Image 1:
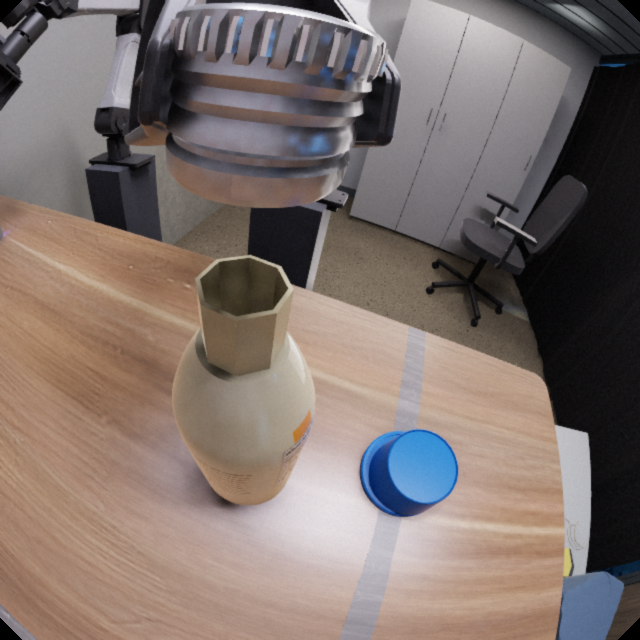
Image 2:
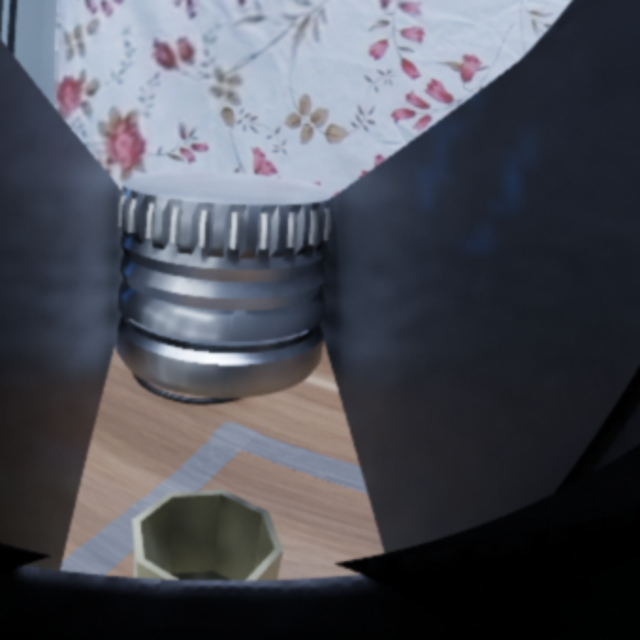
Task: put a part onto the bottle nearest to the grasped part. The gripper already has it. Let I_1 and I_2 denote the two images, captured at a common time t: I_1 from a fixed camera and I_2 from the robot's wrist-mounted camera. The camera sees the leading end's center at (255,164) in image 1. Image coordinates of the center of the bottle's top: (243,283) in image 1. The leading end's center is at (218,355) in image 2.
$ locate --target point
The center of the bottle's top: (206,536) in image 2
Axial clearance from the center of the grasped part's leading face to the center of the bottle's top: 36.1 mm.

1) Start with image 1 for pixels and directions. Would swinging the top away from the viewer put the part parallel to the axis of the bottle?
Yes
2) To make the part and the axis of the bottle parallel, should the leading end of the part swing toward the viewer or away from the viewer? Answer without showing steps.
Toward
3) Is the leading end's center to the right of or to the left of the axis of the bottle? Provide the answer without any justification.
Right
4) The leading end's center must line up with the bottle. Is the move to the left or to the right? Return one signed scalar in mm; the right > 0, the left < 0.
-0.7
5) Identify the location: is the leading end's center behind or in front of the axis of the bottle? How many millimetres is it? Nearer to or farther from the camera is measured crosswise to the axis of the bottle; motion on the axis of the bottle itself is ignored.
In front, 7.2 mm
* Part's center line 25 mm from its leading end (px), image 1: (280,34)
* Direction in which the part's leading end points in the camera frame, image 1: [-0.24, 0.59, 0.77]
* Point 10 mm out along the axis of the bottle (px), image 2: (209,499)
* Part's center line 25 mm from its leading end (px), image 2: (226,205)
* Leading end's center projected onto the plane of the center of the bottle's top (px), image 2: (207,510)
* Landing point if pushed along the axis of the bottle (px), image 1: (245,301)
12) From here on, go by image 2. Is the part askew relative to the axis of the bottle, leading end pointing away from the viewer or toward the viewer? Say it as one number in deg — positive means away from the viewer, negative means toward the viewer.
-7
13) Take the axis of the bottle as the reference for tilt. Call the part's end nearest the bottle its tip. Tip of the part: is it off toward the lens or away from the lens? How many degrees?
Toward the lens, 7°
